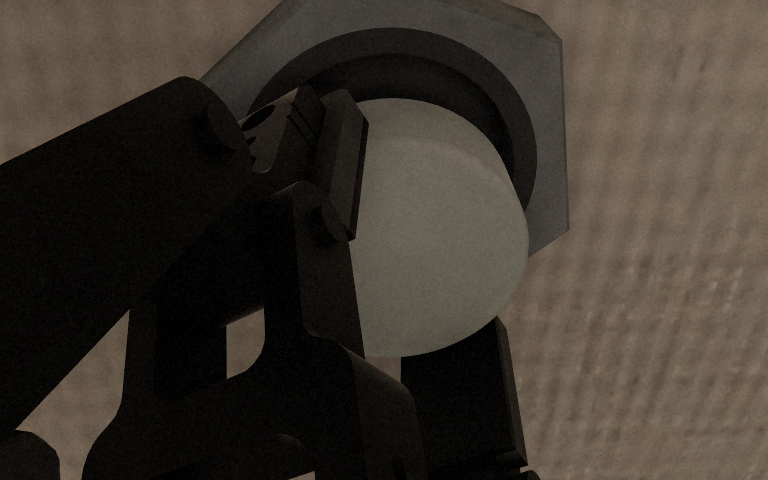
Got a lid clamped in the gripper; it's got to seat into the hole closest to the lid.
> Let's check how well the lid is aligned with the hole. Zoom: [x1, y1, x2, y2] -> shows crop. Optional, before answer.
[90, 0, 540, 450]
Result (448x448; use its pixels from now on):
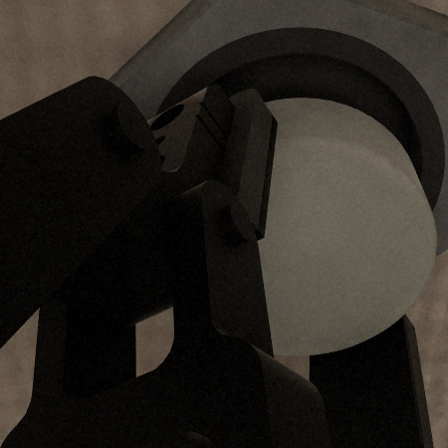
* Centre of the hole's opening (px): (296, 178)
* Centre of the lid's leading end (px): (298, 209)
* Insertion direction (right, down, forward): [-0.06, -0.54, 0.84]
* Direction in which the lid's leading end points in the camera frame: [-0.05, -0.57, 0.82]
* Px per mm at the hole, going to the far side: 4.2

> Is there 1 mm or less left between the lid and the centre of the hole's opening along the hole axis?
No
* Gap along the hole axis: 4.5 mm
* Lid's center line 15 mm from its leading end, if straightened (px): (304, 249)
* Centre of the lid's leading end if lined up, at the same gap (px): (298, 188)
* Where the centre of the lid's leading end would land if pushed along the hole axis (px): (297, 198)

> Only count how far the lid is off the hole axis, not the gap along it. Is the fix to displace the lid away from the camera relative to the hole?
No

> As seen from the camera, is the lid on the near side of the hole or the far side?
far

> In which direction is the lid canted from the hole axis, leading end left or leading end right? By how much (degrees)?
Right, 1 deg

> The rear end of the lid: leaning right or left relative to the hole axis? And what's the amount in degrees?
Left, 1 deg

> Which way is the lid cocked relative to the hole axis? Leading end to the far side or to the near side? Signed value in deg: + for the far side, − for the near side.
-1

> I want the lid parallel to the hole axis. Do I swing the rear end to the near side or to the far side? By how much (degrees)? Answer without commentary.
Near side, 1 deg
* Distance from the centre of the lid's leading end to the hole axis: 5.0 mm
